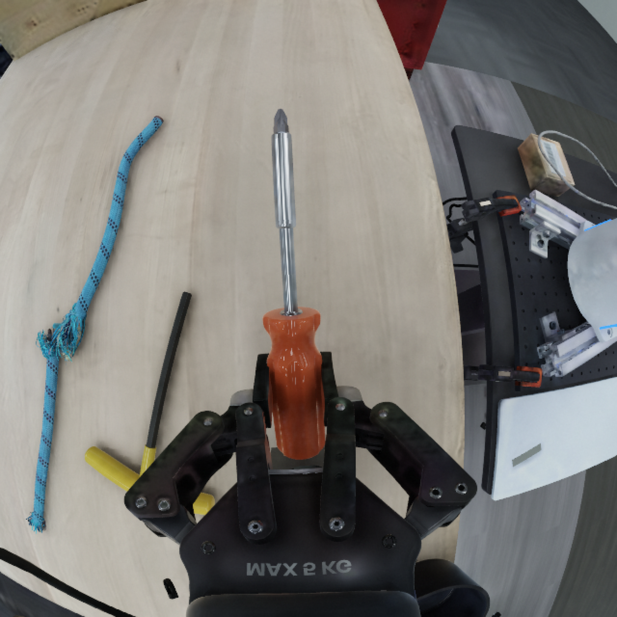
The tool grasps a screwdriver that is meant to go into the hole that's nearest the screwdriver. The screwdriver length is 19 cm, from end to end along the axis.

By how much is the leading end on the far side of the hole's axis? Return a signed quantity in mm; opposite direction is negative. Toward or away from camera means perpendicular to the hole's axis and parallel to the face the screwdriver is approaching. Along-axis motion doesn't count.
20.1
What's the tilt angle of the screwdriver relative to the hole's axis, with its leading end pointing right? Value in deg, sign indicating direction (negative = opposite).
-1
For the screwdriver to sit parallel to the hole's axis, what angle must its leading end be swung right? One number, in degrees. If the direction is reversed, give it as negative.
1
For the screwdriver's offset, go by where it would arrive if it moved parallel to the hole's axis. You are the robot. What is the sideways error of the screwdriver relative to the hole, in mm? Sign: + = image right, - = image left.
-1.4 mm
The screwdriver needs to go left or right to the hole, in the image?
Right
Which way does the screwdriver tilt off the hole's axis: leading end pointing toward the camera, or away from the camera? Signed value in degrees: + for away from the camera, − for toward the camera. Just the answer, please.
0
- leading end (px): [301, 447]
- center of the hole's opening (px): [307, 481]
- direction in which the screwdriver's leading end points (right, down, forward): [0.05, 0.97, 0.24]
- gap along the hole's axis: 10.8 mm
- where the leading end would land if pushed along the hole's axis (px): [302, 460]
